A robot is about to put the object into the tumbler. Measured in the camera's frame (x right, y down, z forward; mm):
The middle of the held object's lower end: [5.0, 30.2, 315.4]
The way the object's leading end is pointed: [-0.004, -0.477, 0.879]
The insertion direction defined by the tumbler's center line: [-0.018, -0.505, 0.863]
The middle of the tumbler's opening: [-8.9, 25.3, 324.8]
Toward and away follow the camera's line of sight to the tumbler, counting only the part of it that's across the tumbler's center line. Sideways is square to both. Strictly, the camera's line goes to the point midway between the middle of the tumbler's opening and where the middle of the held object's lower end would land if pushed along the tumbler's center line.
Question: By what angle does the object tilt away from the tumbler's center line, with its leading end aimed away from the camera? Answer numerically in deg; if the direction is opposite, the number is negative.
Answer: 2
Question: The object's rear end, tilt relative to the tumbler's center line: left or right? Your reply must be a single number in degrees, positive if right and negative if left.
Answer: -1
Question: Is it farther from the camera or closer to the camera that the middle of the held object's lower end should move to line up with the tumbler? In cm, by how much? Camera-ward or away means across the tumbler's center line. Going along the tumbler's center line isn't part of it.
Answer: 0.02 cm farther
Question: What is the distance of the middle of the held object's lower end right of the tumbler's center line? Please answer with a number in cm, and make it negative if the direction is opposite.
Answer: 1.37
